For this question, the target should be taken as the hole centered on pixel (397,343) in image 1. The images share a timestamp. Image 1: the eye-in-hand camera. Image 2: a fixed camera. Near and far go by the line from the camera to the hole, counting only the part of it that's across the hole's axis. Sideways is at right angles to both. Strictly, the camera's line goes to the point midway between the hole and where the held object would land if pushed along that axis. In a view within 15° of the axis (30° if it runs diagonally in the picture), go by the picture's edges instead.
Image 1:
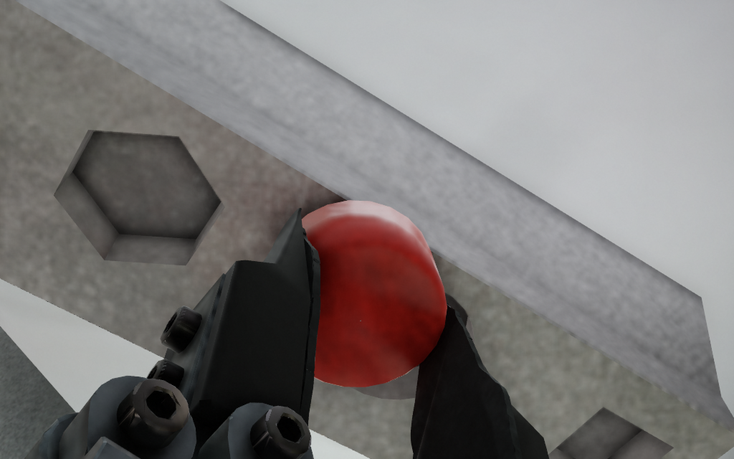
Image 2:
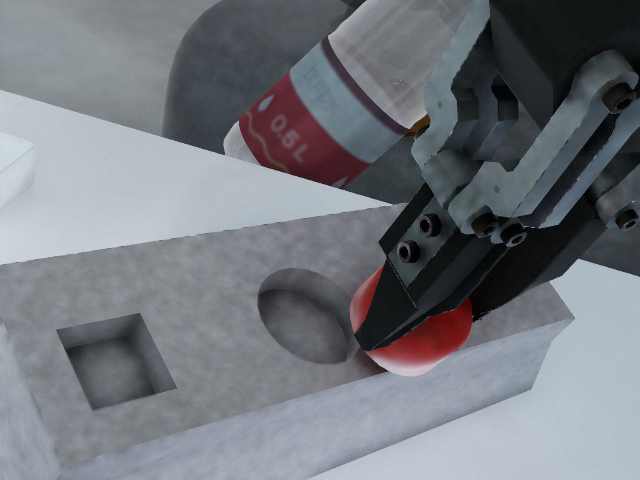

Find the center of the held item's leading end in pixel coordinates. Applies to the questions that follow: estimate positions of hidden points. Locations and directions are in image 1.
(354, 274)

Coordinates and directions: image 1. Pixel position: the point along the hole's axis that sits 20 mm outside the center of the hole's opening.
(401, 408)

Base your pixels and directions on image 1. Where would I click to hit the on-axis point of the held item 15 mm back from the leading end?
(359, 313)

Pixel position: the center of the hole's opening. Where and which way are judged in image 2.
(311, 314)

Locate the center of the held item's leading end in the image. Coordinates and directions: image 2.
(396, 326)

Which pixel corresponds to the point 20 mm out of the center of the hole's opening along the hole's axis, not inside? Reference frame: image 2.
(342, 272)

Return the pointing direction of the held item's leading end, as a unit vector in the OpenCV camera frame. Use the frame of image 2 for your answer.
[-0.48, 0.51, 0.71]

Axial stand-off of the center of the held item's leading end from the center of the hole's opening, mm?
6.3 mm

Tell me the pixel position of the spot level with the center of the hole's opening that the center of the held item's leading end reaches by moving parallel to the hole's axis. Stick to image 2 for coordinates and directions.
(386, 338)

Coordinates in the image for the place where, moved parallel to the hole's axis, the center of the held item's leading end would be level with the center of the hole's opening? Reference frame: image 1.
(354, 256)

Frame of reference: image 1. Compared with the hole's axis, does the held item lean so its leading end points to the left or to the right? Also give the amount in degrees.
left, 5°

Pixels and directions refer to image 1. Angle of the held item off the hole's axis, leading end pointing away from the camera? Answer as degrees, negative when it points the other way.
+6

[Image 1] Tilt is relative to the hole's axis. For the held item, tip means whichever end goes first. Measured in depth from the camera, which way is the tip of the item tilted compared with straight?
Away from the camera

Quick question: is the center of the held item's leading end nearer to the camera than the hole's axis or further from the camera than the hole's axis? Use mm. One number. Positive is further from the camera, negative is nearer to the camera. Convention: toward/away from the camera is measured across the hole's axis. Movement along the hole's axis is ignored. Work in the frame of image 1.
-22.5

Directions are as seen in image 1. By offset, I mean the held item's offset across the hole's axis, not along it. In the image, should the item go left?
No

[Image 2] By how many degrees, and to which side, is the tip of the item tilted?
7° to the left

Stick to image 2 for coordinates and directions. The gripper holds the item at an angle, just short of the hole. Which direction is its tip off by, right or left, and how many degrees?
Left, 7 degrees

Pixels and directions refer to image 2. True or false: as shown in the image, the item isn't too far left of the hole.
True

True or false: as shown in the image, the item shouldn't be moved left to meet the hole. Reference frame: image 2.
False
